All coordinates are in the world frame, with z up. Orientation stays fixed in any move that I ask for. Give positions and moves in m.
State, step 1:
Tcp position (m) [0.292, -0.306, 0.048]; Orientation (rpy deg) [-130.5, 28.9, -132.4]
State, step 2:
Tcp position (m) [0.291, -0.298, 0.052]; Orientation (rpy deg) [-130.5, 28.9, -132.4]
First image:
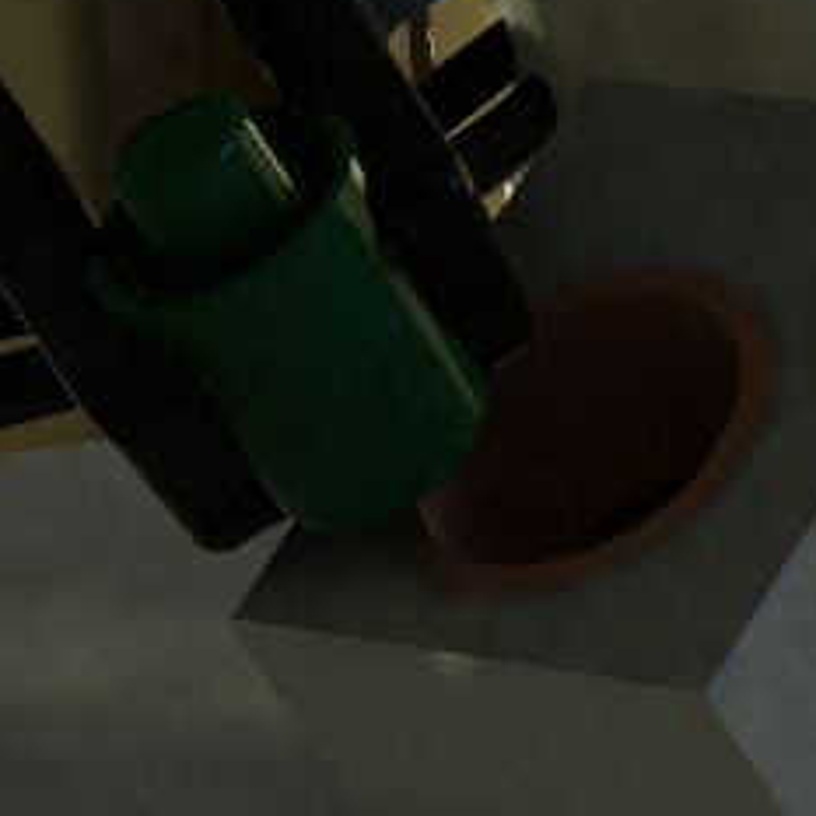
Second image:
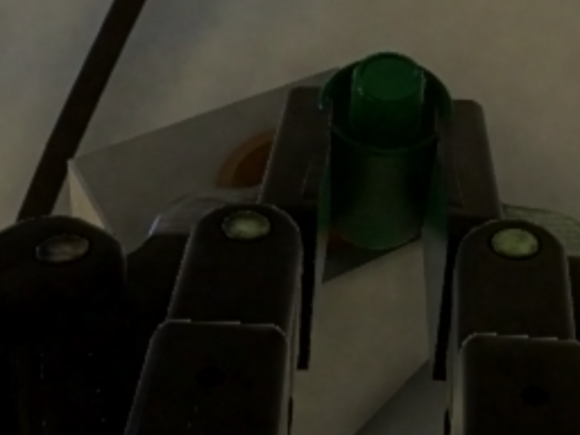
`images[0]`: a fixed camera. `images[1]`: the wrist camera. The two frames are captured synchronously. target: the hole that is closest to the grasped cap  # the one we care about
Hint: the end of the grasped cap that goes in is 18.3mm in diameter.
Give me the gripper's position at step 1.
[0.292, -0.306, 0.048]
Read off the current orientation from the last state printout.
[-130.5, 28.9, -132.4]
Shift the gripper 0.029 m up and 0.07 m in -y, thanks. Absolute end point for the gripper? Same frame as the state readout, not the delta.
[0.291, -0.368, 0.081]
